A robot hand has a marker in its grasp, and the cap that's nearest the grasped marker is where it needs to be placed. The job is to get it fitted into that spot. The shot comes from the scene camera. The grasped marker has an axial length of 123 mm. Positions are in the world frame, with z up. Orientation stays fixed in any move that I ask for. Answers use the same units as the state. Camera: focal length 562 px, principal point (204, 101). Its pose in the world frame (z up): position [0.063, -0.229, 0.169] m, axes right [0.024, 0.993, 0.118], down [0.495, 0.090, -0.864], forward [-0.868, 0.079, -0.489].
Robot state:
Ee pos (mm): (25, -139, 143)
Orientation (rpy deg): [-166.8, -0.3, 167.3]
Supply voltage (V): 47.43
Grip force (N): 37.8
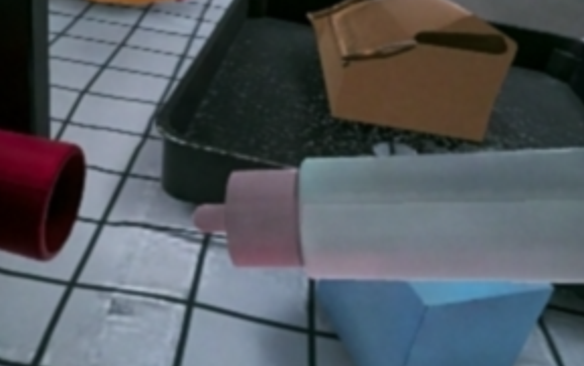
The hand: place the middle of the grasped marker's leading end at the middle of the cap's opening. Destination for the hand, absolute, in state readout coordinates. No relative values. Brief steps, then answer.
Now at (25, -139, 143)
Move by (-2, -18, -1)
x: 25 - 2 = 23
y: -139 - 18 = -157
z: 143 - 1 = 142
So: (23, -157, 142)
